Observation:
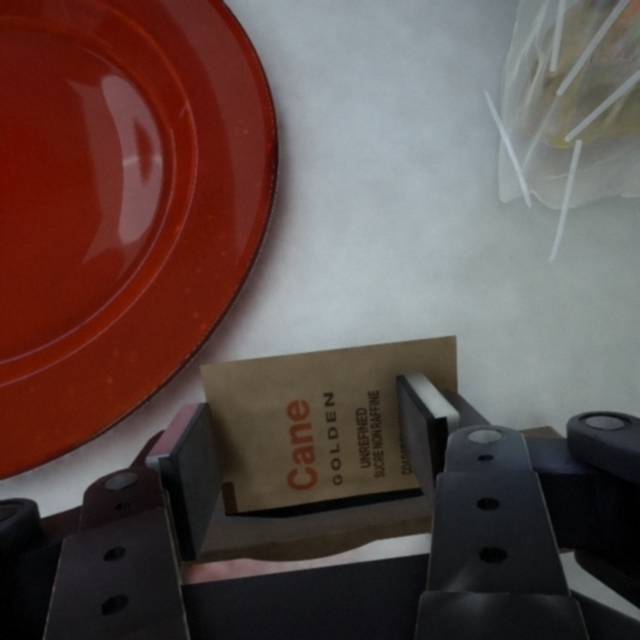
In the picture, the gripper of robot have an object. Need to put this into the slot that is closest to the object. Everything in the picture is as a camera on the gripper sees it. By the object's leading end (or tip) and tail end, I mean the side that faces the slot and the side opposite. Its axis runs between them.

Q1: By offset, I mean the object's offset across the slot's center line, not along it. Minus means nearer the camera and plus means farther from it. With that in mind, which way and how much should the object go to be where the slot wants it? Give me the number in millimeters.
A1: +7 mm
